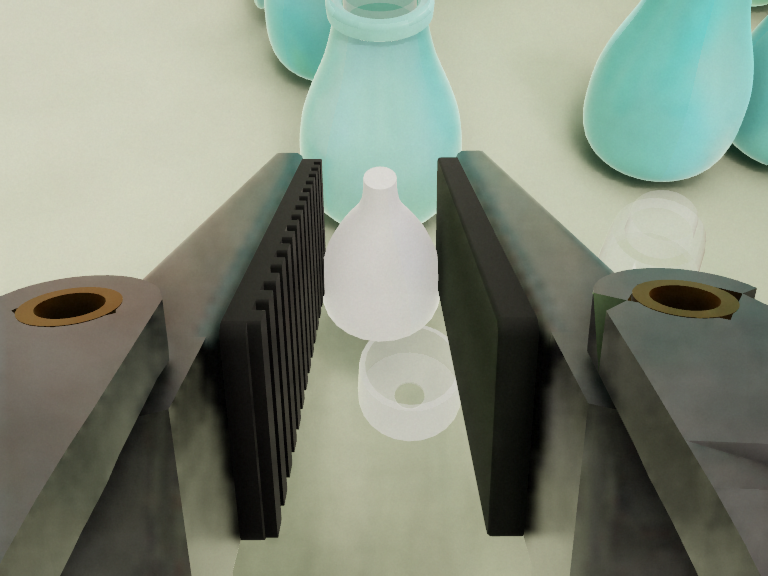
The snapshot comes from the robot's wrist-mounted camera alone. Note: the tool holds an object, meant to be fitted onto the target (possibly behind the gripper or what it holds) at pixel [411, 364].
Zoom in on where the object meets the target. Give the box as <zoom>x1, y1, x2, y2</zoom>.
<zoom>200, 100, 620, 520</zoom>
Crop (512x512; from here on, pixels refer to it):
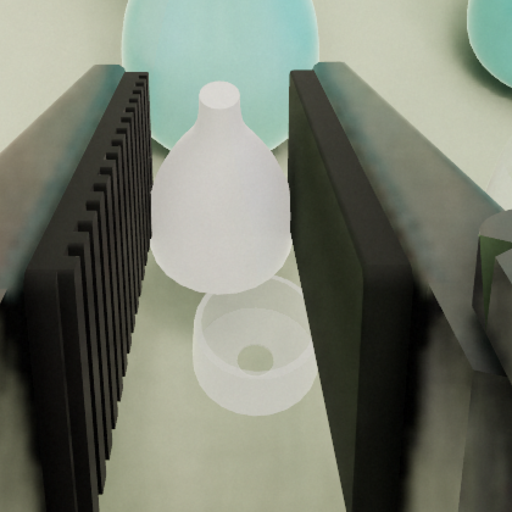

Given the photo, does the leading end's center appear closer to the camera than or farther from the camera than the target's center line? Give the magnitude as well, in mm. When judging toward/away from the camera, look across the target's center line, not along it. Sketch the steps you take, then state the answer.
Leading end at (220, 235), target at (257, 322)
Gap along the axis ≈ 18.1 mm
Pushed straight on, it lands at (221, 309)
Its miss has a component of 11.6 px farther from the camera
Scale that way ≈ 5.52 px/mm
Offset = 11.6 / 5.52 = 2.1 mm
Answer: farther, 2.1 mm

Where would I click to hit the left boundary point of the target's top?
(193, 320)

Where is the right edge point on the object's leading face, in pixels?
(293, 237)

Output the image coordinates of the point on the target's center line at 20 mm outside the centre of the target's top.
(261, 239)

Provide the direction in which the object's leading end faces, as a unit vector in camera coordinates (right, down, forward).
[0.00, 0.62, 0.78]

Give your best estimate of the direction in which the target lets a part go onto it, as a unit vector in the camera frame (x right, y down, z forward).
[0.00, 0.63, 0.78]

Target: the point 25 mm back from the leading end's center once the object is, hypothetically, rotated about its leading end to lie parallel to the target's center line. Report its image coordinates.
(219, 99)
